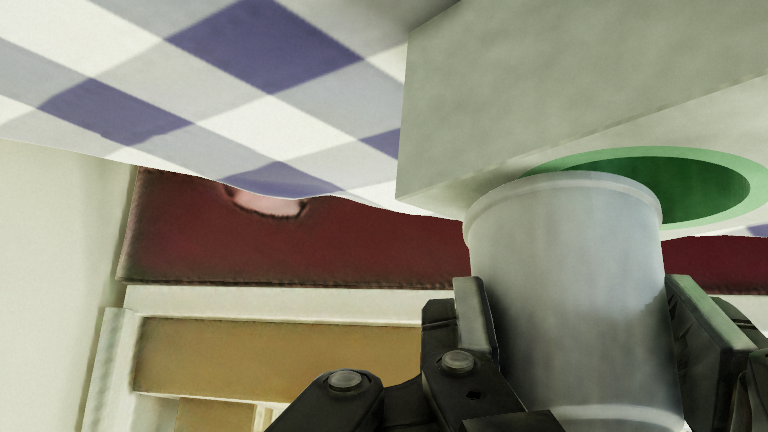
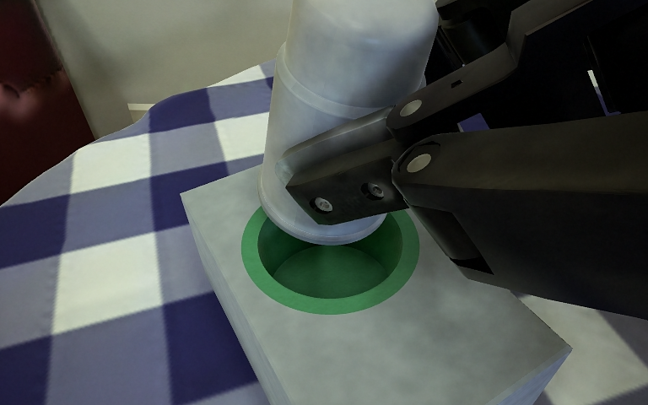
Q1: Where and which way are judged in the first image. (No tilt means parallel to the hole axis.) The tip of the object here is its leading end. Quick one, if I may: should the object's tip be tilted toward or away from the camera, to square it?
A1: Toward

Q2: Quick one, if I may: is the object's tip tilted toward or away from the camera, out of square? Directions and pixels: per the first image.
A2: Away

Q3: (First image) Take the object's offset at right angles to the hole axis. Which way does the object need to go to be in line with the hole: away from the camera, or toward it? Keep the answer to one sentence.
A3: It needs to go toward the camera.

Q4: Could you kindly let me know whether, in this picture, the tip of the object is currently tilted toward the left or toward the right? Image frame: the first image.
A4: The tip is tilted toward the left.

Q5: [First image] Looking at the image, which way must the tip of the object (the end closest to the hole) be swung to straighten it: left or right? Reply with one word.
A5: right

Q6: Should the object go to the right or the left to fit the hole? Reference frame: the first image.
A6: It should go to the right.

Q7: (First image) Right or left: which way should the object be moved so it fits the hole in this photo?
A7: right

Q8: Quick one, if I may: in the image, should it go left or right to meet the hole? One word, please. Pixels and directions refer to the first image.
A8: right
